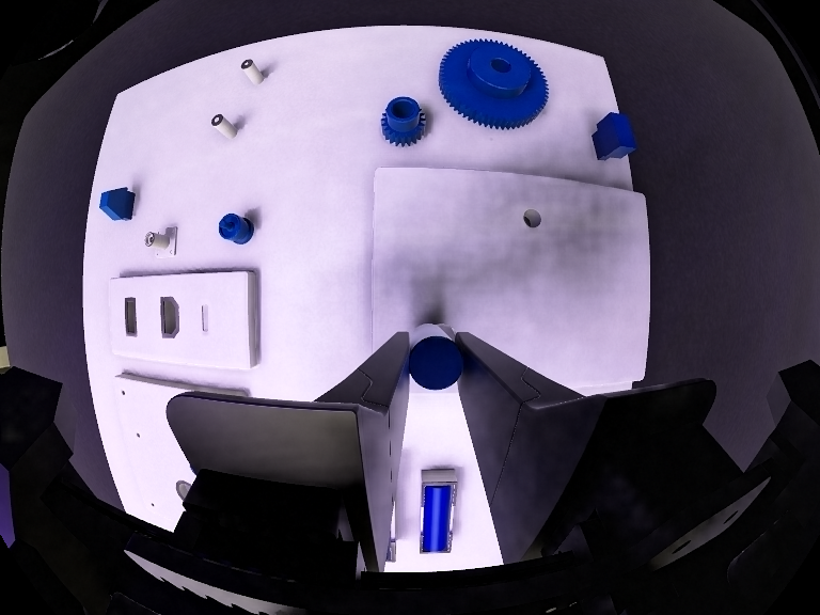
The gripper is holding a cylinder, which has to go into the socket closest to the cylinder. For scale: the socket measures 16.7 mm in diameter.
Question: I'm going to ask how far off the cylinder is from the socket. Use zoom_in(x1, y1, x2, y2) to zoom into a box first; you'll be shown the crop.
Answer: zoom_in(360, 250, 490, 380)
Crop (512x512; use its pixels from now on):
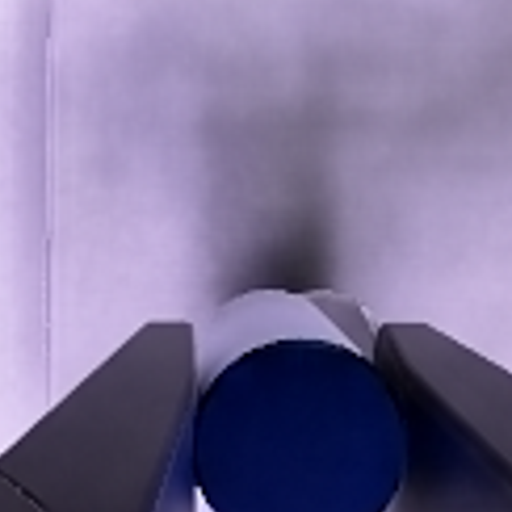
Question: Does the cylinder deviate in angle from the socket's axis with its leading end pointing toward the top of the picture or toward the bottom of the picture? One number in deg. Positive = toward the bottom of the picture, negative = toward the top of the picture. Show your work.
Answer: Leading end at [268, 361]
30 mm back along its center line: [285, 405]
If it were straight, that would be at [289, 412]
The difference has a component of 6.8 px toward the top of the picture
At about 11.15 px/mm, that's 6.8 / 11.15 = 0.6 mm
Its back end leans asin(0.6 / 30) = 1° that way, so its leading end points toward the bottom of the picture
Final answer: 1
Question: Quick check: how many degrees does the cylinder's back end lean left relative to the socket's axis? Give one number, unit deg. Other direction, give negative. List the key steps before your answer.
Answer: Leading end at [268, 361]
30 mm back along its center line: [285, 405]
If it were straight, that would be at [289, 412]
The difference has a component of 3.8 px left
At about 11.34 px/mm, that's 3.8 / 11.34 = 0.3 mm
Its back end leans asin(0.3 / 30) = 1° that way, so its leading end points right
Final answer: 1
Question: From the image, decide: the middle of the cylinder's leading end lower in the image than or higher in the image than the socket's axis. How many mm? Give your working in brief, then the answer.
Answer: Leading end at [268, 361], socket at [317, 364]
Gap along the axis ≈ 3.2 mm
Pushed straight in, it lands at [266, 357]
Its miss has a component of 8.0 px toward the top of the picture
Scale that way ≈ 8.66 px/mm
Offset = 8.0 / 8.66 = 0.9 mm
Final answer: higher, 0.9 mm
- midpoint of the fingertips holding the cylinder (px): [266, 380]
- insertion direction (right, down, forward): [-0.01, -0.04, 1.00]
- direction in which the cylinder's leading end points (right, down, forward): [0.01, -0.02, 1.00]
